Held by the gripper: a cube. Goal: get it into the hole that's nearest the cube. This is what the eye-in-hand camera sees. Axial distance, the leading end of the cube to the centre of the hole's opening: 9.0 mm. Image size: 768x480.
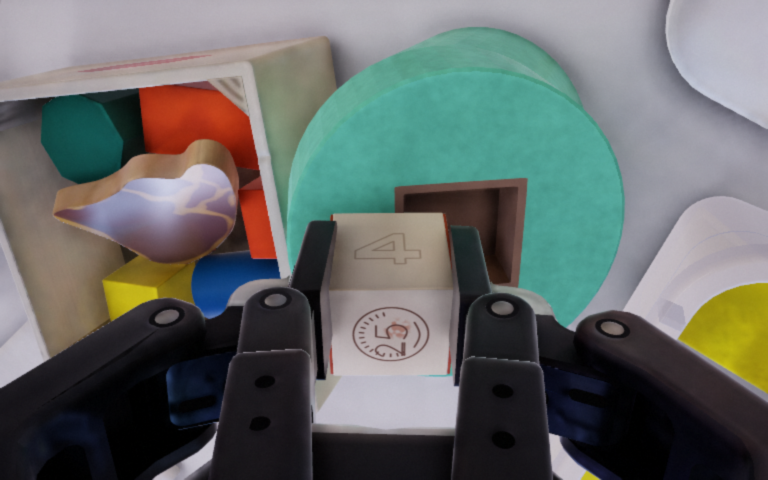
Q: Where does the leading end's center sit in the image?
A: (387, 255)
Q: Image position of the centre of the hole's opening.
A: (459, 240)
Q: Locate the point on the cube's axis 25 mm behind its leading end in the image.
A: (388, 321)
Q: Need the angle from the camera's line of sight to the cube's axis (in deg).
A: 39°
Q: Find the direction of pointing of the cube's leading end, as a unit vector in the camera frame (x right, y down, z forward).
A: [0.00, -0.60, 0.80]
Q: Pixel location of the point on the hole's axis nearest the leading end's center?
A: (466, 255)
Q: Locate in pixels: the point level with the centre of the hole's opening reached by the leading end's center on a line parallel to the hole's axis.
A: (384, 240)
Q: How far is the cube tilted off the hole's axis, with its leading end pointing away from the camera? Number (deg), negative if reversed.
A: -8
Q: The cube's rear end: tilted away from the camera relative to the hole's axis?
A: yes
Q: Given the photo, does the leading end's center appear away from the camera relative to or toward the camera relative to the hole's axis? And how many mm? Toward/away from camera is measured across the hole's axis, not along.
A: toward, 8.2 mm
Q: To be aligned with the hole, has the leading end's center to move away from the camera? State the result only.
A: yes
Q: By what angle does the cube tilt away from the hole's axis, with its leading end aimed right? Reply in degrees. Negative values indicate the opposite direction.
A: 9
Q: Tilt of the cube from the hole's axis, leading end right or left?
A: right
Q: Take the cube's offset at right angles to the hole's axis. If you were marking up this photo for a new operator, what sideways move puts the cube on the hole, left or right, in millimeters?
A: Right, 20.0 mm
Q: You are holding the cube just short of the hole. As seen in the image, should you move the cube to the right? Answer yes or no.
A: Yes
